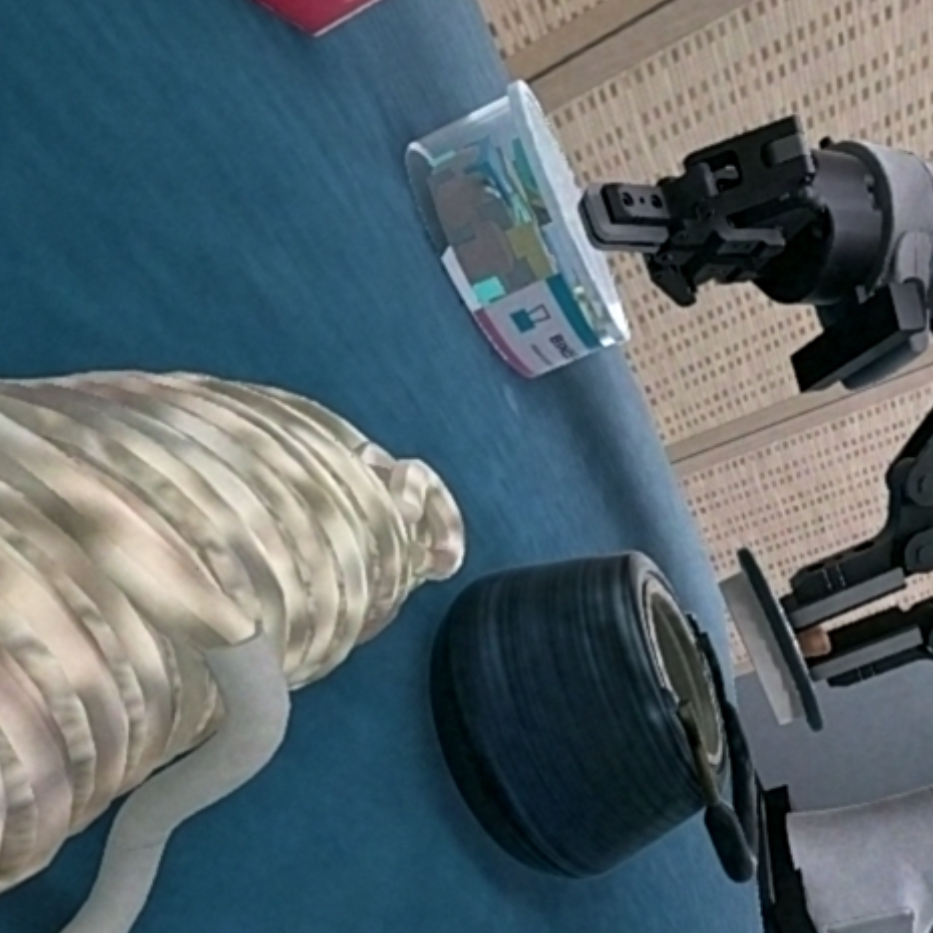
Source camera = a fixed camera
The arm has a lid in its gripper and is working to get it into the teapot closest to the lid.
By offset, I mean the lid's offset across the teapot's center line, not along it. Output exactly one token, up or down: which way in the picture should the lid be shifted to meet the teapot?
up
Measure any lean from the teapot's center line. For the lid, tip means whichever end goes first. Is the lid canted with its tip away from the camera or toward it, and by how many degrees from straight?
Tip toward the camera, 6°
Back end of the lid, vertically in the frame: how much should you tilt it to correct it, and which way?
4°, down
